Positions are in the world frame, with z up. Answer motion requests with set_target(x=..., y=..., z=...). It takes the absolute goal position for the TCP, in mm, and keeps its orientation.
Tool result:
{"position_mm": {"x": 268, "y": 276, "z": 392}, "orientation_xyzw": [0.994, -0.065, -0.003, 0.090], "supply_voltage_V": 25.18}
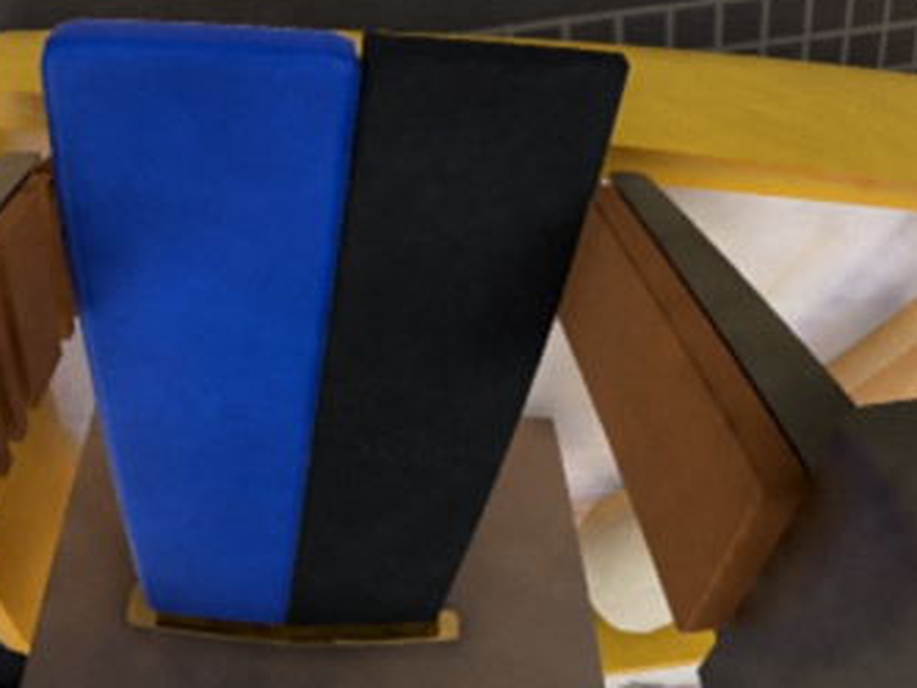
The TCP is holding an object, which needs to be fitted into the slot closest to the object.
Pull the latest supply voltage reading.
25.18 V
